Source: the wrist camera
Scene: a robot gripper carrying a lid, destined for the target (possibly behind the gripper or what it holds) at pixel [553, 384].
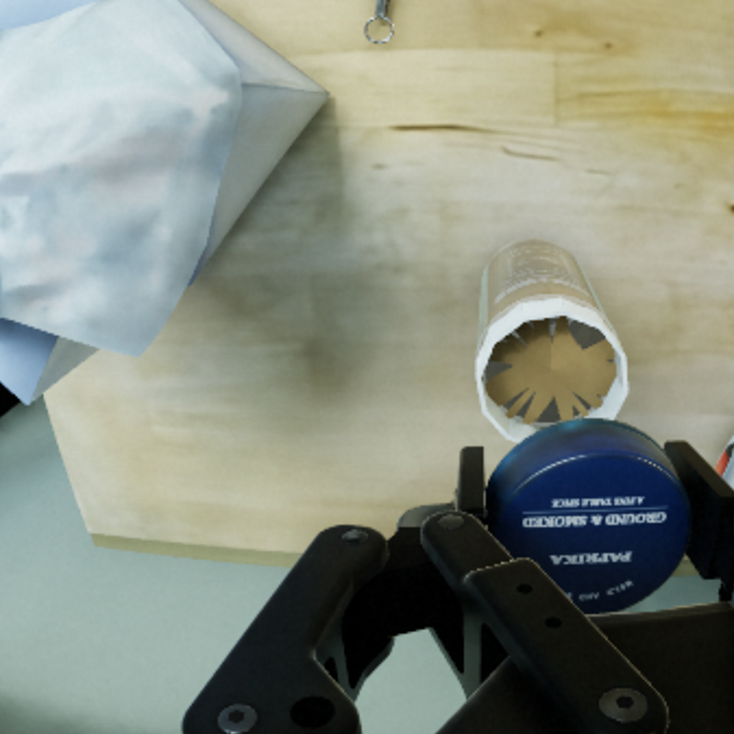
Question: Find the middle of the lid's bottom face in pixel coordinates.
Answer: (581, 507)
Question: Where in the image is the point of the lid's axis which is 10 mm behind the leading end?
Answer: (588, 530)
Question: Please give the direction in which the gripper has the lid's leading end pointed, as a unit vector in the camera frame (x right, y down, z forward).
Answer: [0.01, -0.41, 0.91]
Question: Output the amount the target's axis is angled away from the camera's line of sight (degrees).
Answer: 25°
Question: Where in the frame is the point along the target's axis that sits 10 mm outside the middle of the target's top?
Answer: (557, 399)
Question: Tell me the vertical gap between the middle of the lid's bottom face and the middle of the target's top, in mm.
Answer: 36 mm
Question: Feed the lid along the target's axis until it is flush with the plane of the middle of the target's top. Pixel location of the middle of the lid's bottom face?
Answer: (566, 438)
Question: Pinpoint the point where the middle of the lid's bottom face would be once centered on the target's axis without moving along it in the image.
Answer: (567, 447)
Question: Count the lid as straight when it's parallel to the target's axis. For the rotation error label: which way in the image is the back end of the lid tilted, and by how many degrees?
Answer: Right, 3°
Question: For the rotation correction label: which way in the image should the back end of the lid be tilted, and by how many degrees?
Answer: Left, 3°
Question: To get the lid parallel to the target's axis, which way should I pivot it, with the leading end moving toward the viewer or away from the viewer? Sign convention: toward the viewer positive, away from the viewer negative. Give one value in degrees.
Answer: 1
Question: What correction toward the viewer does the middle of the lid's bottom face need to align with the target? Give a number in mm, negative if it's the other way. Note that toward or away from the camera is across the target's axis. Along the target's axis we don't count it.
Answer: 19
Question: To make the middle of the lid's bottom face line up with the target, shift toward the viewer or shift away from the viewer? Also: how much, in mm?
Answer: toward, 19 mm
